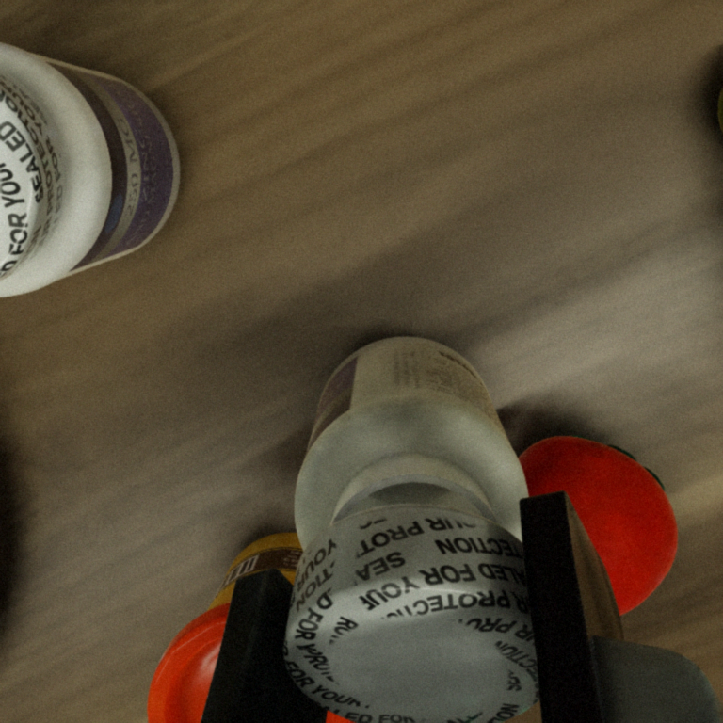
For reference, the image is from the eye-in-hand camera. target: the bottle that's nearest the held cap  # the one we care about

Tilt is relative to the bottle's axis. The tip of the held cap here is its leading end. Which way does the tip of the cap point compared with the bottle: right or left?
Right

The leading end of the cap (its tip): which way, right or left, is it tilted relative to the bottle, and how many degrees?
Right, 3°

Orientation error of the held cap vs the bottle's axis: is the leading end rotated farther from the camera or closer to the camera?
Closer

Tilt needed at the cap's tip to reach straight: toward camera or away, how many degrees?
Away, 26°

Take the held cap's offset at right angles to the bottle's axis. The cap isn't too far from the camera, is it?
No, it isn't.

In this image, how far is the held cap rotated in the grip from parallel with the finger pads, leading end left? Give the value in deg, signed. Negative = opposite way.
1
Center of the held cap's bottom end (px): (416, 577)
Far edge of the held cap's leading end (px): (423, 645)
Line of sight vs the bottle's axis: 26°
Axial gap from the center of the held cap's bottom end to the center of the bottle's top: 10.0 mm
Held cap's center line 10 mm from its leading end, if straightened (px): (418, 609)
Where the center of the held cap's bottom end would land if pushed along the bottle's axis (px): (414, 549)
